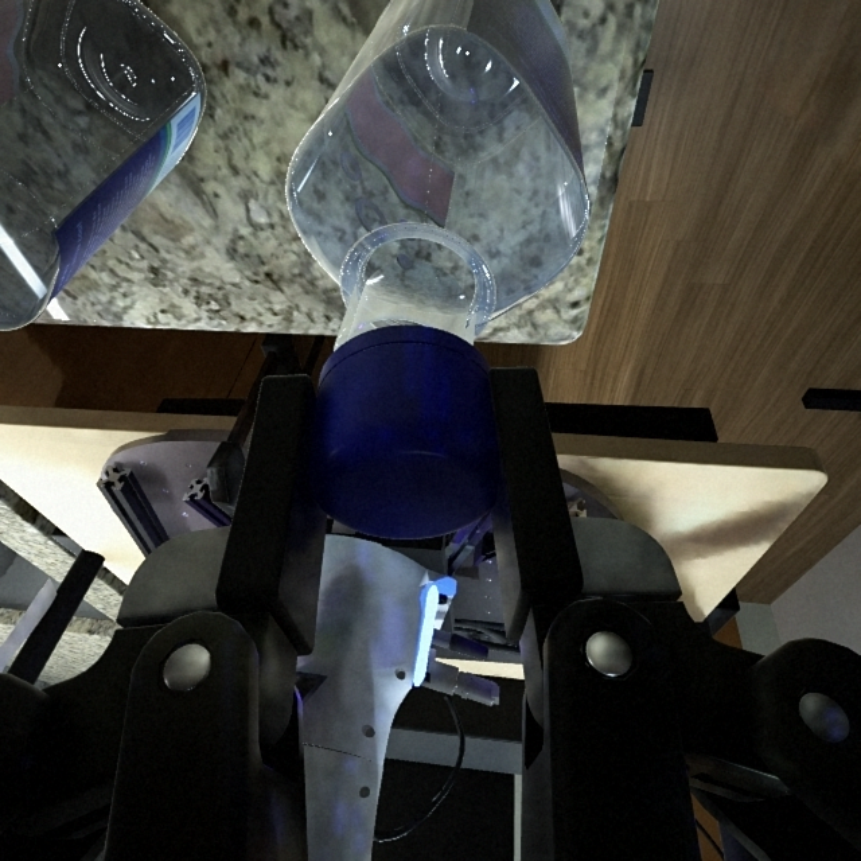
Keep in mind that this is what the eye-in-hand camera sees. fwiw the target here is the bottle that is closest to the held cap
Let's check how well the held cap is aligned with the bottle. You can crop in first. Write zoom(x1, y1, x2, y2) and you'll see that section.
zoom(260, 210, 560, 510)
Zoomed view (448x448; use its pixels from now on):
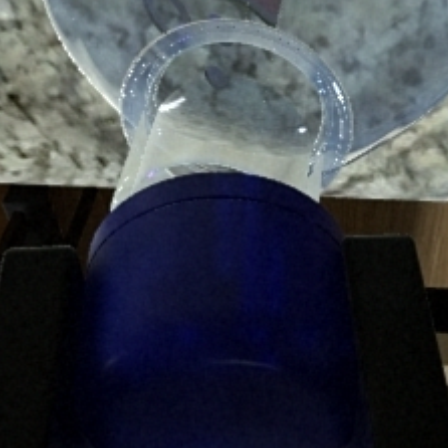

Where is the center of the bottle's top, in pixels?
(212, 233)

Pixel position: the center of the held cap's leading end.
(220, 271)

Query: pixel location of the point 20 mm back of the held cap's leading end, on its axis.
(221, 415)

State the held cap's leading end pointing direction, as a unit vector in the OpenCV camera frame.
[-0.03, -0.77, 0.63]

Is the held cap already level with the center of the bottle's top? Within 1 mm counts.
no

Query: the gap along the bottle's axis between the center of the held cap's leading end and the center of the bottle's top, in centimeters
0.62 cm

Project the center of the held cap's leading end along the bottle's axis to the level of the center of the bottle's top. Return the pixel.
(228, 235)

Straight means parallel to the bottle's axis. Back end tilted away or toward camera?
toward

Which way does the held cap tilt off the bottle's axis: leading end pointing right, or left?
left
